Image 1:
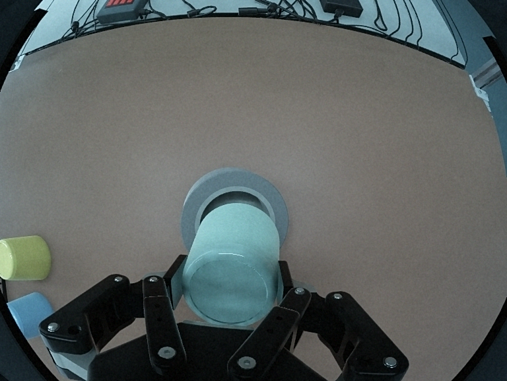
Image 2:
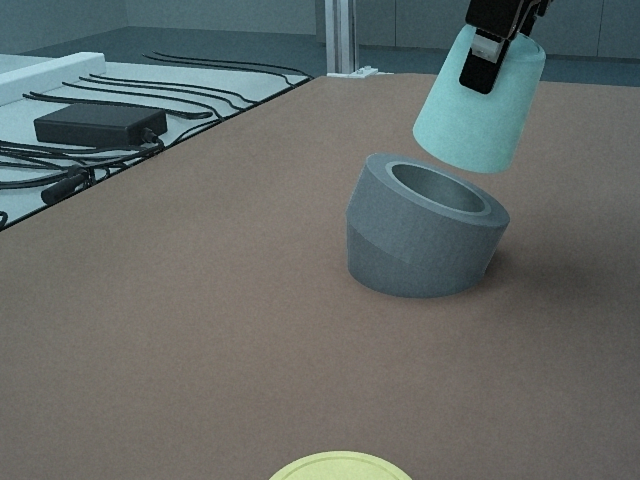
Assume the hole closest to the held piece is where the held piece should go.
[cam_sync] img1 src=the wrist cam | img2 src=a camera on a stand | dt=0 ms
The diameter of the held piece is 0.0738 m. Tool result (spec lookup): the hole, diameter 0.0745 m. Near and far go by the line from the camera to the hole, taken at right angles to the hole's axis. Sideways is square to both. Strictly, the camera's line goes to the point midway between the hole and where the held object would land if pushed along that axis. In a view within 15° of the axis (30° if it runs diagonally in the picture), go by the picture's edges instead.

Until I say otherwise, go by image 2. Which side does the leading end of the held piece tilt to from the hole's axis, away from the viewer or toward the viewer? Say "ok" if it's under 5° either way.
Away

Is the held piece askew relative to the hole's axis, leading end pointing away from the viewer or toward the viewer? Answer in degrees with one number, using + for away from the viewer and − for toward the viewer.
13

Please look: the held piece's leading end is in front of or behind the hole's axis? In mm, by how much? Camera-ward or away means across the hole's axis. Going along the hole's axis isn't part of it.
4 mm in front

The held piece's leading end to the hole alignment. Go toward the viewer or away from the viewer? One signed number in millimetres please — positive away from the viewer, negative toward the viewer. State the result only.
4

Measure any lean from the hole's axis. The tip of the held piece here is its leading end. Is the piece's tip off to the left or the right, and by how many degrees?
The right, 2°

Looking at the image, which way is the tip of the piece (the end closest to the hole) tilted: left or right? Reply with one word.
right
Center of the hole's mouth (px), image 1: (236, 226)
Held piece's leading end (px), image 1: (237, 243)
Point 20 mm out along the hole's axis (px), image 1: (239, 233)
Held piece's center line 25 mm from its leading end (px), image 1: (235, 255)
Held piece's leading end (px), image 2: (462, 144)
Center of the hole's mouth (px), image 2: (438, 187)
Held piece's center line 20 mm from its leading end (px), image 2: (472, 120)
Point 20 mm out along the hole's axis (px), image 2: (449, 163)
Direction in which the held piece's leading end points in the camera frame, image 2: [-0.24, 0.78, 0.57]
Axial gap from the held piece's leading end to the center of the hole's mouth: 37 mm
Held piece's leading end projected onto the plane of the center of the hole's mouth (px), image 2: (441, 190)
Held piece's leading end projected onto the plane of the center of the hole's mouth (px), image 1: (232, 229)

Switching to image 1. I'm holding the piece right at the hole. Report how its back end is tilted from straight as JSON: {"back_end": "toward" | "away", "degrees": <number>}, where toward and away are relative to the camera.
{"back_end": "toward", "degrees": 5}

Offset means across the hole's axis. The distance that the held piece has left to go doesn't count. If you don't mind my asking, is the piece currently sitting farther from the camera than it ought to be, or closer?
farther
